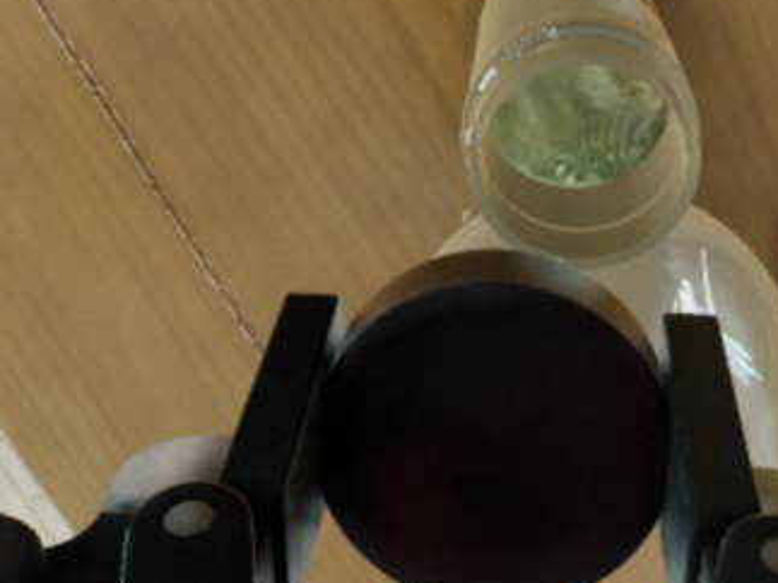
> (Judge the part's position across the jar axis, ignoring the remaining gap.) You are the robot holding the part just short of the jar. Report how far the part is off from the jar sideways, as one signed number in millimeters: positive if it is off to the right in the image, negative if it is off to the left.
-13 mm

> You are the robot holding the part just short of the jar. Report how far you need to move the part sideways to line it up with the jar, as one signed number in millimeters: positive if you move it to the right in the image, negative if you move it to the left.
+13 mm

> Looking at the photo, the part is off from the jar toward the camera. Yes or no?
No

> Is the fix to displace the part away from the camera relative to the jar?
No

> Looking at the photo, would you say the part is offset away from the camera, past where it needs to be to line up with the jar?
Yes

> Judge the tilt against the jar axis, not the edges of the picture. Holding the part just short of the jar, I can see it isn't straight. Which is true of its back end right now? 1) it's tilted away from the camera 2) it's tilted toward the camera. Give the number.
2

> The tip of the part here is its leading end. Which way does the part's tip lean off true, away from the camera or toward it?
Away
